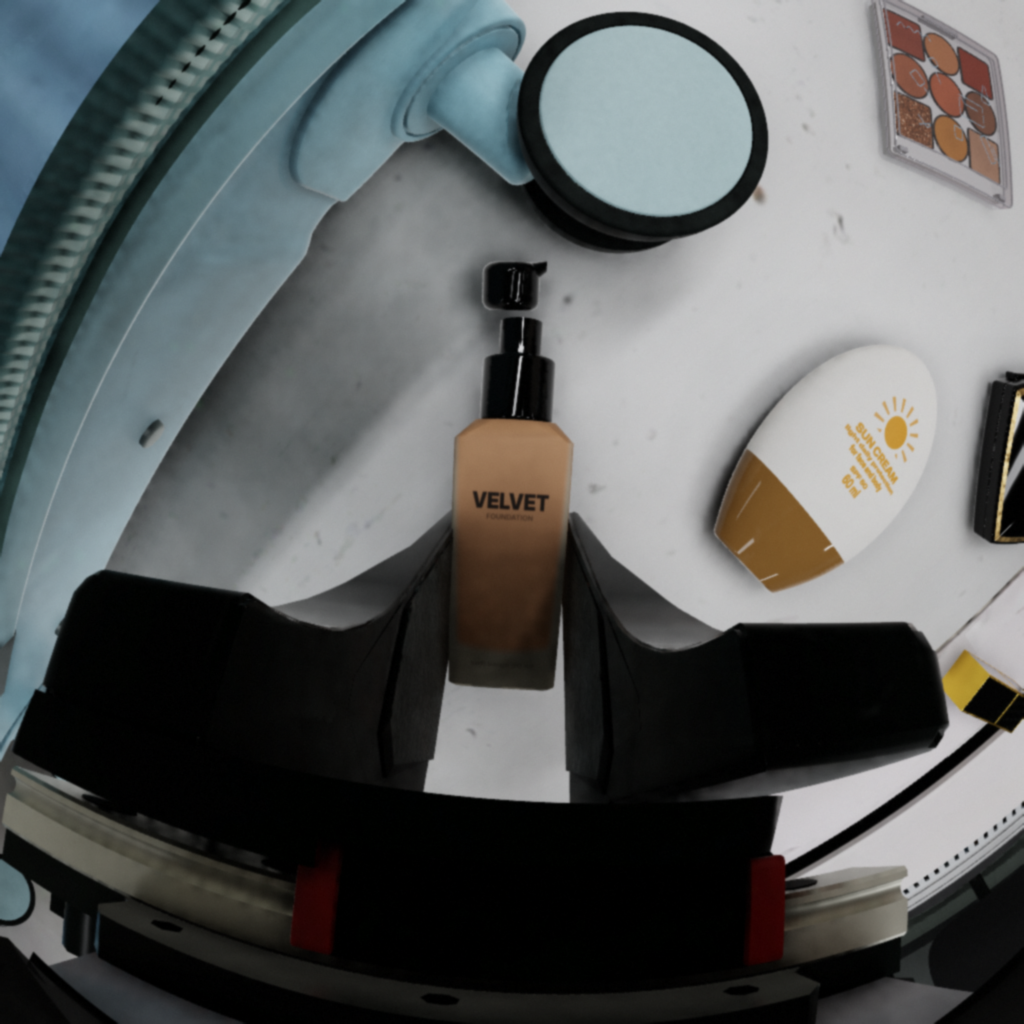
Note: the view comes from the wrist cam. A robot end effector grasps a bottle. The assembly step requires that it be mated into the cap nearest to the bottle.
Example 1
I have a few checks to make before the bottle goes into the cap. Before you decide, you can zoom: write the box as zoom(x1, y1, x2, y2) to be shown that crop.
zoom(400, 300, 600, 500)
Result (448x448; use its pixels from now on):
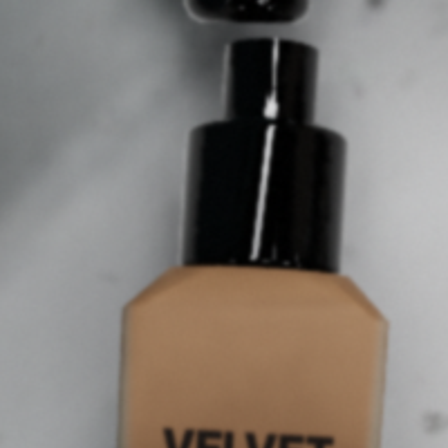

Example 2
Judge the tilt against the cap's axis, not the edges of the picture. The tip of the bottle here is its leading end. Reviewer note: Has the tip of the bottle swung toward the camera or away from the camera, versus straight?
The tip has swung 16° away from the camera.
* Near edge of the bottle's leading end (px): (274, 38)
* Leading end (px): (272, 50)
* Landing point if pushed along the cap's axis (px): (273, 23)
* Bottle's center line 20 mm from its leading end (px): (263, 215)
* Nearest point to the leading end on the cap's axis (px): (246, 49)
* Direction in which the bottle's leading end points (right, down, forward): [0.05, -0.99, -0.10]
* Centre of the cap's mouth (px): (246, 22)
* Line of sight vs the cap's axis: 90 degrees

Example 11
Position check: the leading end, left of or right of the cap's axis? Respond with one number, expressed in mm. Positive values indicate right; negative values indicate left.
3
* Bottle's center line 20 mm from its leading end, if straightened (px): (268, 214)
